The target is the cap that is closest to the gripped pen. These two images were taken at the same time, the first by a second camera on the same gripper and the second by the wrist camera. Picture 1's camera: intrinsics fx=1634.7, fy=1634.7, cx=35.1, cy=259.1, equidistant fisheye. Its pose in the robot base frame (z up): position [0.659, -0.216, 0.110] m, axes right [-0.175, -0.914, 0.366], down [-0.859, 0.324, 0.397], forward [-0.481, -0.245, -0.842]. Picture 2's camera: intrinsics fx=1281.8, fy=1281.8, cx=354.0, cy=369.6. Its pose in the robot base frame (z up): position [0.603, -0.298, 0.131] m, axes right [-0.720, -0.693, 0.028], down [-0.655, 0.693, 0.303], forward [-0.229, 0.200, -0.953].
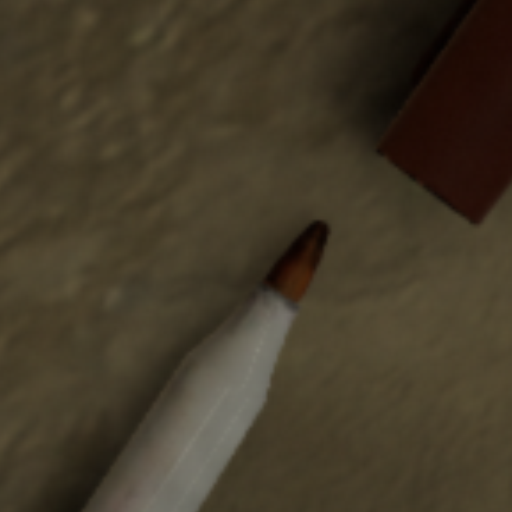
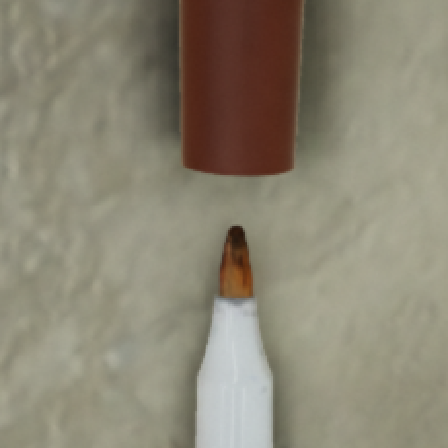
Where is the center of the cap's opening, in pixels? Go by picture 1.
(426, 187)
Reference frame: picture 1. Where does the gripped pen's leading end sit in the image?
(324, 221)
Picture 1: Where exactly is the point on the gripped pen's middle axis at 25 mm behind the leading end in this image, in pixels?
(168, 467)
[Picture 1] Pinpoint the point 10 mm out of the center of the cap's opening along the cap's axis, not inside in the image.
(353, 284)
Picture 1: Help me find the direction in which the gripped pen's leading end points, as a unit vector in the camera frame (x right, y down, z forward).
[0.53, -0.85, -0.07]
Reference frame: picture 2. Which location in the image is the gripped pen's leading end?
(236, 225)
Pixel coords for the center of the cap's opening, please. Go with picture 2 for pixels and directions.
(238, 166)
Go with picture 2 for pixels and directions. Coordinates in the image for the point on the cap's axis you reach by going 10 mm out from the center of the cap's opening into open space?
(236, 267)
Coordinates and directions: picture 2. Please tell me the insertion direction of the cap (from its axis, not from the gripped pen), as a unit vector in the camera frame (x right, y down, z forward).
[0.05, -0.94, -0.33]
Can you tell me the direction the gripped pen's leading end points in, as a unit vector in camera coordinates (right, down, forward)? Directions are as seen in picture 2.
[0.03, -0.97, -0.22]
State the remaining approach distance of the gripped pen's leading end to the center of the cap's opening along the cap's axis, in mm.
7.5 mm
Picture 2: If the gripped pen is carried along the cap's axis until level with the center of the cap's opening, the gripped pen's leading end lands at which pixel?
(237, 153)
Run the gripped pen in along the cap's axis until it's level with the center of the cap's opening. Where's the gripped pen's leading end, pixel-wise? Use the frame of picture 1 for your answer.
(376, 152)
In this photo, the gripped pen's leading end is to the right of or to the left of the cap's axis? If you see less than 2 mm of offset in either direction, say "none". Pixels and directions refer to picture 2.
none
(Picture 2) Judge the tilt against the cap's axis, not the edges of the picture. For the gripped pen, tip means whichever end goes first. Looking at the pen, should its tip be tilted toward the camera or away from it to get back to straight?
toward
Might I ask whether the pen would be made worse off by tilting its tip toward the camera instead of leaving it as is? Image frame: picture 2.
No
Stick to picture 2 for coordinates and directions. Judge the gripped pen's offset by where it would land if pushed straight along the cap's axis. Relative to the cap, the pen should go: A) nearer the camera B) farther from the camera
A
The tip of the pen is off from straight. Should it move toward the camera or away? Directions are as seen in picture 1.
toward
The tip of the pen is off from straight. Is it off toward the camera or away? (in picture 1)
away
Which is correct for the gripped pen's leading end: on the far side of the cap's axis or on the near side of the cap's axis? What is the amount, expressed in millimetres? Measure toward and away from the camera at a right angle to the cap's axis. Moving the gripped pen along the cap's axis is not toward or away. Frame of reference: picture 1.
far side, 5.3 mm
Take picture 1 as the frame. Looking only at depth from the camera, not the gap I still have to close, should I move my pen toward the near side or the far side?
Toward the near side.
